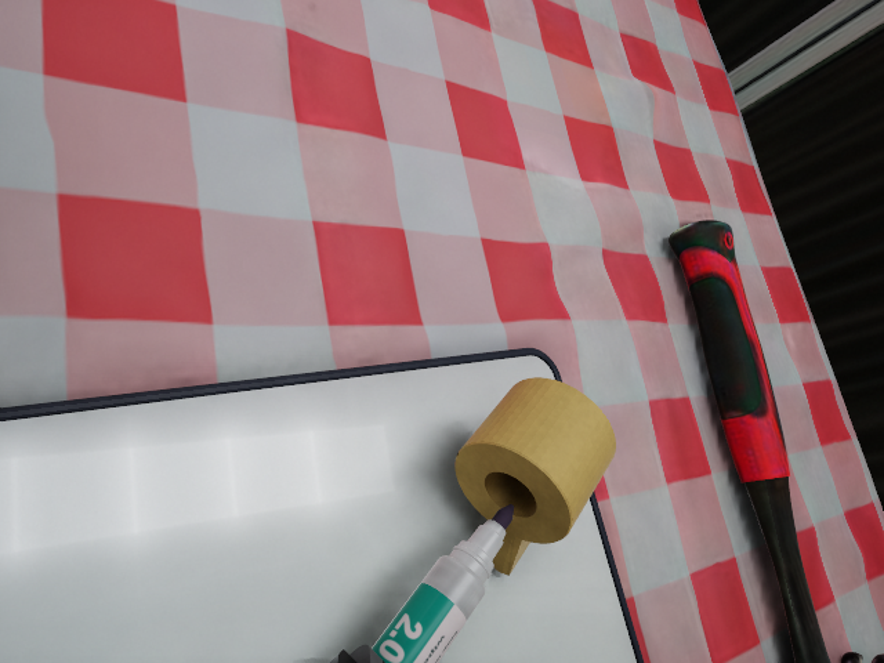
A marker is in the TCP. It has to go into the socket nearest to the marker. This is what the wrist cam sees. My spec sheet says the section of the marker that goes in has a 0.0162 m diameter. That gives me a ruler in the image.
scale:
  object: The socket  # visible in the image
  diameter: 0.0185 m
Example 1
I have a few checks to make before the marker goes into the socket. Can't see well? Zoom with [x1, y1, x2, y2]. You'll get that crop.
[340, 380, 590, 630]
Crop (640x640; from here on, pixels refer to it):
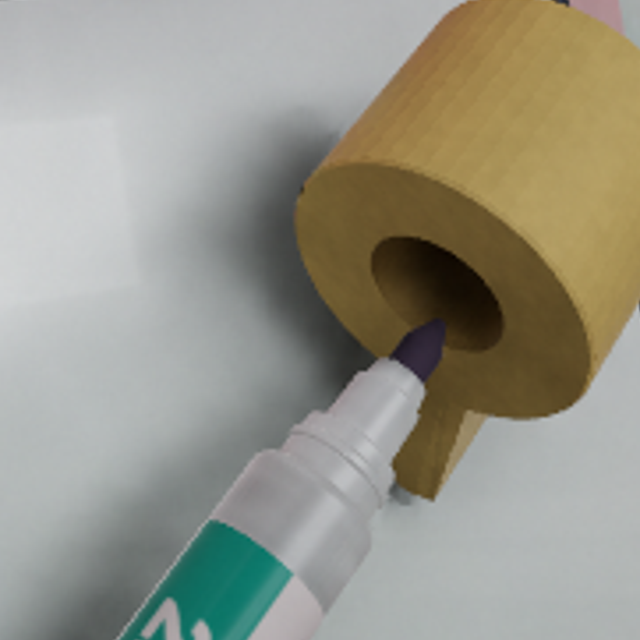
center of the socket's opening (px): [435, 294]
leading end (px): [441, 321]
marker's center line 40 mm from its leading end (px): [241, 601]
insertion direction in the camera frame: [0.55, -0.53, 0.64]
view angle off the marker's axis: 67°
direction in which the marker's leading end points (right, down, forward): [0.59, -0.62, 0.51]
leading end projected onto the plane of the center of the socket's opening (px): [451, 307]

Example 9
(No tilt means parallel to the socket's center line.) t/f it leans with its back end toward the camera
false

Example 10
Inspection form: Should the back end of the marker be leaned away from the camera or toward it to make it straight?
The back end should be leaned 9° toward the camera.

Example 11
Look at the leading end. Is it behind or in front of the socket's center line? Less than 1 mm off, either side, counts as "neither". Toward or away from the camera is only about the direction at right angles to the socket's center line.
neither

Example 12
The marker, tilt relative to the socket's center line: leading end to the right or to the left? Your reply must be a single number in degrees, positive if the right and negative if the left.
1
